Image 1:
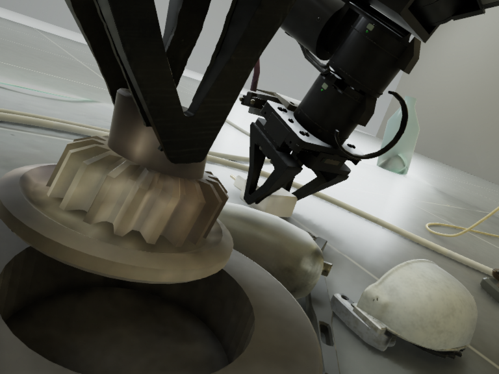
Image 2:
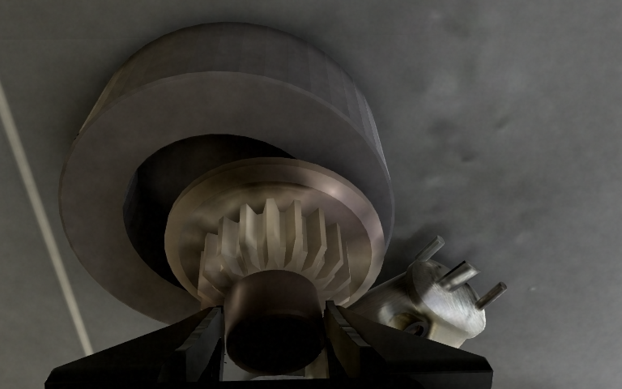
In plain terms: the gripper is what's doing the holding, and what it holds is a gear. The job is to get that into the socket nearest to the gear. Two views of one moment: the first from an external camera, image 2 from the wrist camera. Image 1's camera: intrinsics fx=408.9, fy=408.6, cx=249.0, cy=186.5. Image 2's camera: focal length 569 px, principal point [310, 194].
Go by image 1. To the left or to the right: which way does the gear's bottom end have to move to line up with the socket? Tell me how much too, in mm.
Right, 11.6 mm

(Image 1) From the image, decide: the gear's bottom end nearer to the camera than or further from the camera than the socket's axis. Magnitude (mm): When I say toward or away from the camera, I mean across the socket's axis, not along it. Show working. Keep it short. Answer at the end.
Image 1: leading end at [123, 223], socket at [140, 288]
Image 2: leading end at [276, 243], socket at [230, 226]
Let g be the gap along the axis, d the offset away from image 1's camera, and s the offset to the right in image 1
s ≈ -11.6 mm
In image 1 it looks 20.3 mm out along the axis: 0.85 g + 0.53 d + 0.02 s = 20.3
In image 2 it looks 17.5 mm across the axis (right is positive): 0.96 d - 0.28 s = 17.5
Solving: g = 14.9 mm, d = 14.8 mm
Final answer: Further, 14.8 mm

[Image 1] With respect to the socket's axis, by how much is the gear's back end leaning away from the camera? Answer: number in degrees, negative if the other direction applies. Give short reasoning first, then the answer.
Leading end at [123, 223]
30 mm back along its center line: [151, 145]
If it were straight, that would be at [146, 144]
The difference has a component of 0.5 px further from the camera
At about 0.67 px/mm, that's 0.5 / 0.67 = 0.7 mm
Its back end leans asin(0.7 / 30) = 1° that way, so its leading end points nearer to the camera
Final answer: 1

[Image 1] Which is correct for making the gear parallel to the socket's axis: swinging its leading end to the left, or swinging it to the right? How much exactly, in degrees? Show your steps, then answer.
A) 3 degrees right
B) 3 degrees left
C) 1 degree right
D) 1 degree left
Leading end at [123, 223]
30 mm back along its center line: [151, 145]
If it were straight, that would be at [146, 144]
The difference has a component of 5.1 px to the right
At about 3.05 px/mm, that's 5.1 / 3.05 = 1.7 mm
Its back end leans asin(1.7 / 30) = 3° that way, so its leading end points to the left
Final answer: A
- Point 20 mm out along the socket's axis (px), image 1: [156, 236]
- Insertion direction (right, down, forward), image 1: [-0.33, 0.91, 0.25]
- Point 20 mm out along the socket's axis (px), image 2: [226, 261]
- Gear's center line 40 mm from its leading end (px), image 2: [275, 331]
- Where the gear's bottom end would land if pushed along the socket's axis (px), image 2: [276, 217]
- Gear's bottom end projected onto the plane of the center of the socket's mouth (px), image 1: [113, 260]

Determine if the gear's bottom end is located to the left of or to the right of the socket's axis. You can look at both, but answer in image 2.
Right

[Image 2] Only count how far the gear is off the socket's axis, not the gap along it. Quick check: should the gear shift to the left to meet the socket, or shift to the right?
It should shift to the left.
